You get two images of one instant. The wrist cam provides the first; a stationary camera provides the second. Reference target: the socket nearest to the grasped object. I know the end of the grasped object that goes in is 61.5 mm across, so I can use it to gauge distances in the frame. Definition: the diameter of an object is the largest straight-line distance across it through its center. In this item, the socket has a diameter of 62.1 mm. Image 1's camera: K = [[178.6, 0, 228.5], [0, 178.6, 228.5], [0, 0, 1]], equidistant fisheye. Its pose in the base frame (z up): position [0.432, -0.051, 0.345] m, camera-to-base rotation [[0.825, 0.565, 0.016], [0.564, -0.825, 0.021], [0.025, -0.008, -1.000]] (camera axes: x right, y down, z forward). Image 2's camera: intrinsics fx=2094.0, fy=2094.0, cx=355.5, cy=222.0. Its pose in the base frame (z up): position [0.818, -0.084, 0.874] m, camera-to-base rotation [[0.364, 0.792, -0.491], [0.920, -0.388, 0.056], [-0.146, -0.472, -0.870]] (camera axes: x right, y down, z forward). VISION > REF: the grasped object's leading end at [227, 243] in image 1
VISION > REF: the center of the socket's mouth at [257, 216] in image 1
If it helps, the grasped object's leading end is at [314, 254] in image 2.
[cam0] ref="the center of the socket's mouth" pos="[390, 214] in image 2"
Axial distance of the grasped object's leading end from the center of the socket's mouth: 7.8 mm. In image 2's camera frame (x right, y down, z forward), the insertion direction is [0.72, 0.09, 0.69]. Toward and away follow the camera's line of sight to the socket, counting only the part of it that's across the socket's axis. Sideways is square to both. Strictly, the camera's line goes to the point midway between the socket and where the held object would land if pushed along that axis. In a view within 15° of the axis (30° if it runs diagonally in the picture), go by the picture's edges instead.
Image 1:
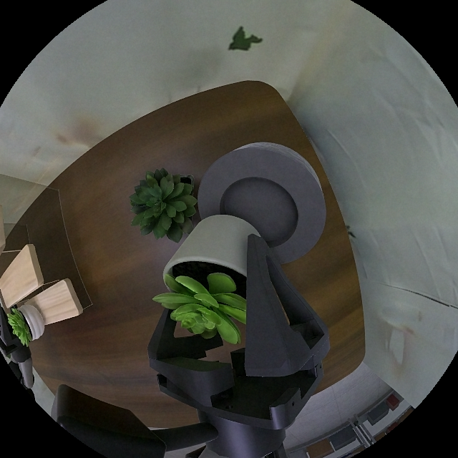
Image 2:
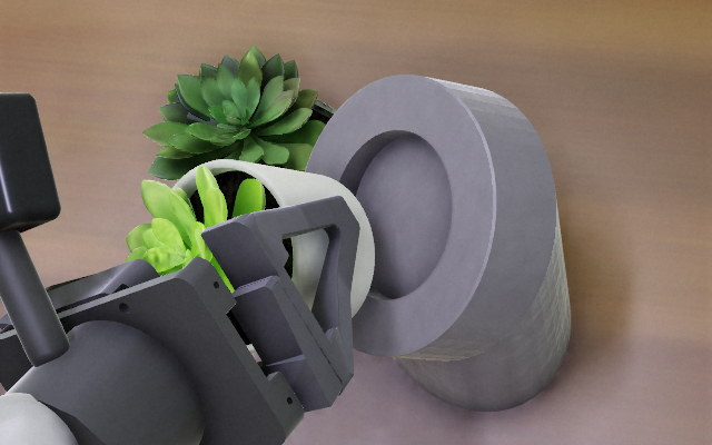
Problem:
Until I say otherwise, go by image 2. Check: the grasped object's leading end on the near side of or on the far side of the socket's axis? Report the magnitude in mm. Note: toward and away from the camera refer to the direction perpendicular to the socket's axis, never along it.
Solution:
Far side, 29 mm

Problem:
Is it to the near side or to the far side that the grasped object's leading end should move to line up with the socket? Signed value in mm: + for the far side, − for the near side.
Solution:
-29

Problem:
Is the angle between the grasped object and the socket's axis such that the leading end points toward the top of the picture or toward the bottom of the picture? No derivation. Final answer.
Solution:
Up

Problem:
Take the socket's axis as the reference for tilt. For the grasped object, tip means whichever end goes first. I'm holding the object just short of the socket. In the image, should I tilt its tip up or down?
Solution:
Down

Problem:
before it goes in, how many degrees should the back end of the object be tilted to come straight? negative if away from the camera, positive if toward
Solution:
-8°

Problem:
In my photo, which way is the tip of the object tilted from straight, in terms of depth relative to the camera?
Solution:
Away from the camera
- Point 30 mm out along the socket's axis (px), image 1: [246, 239]
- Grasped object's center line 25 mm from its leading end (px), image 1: [220, 265]
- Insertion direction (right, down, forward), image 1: [0.36, -0.54, 0.76]
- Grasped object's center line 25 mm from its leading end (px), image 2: [270, 256]
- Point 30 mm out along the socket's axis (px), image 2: [330, 206]
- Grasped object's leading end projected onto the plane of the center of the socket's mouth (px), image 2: [330, 256]
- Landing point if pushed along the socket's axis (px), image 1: [230, 237]
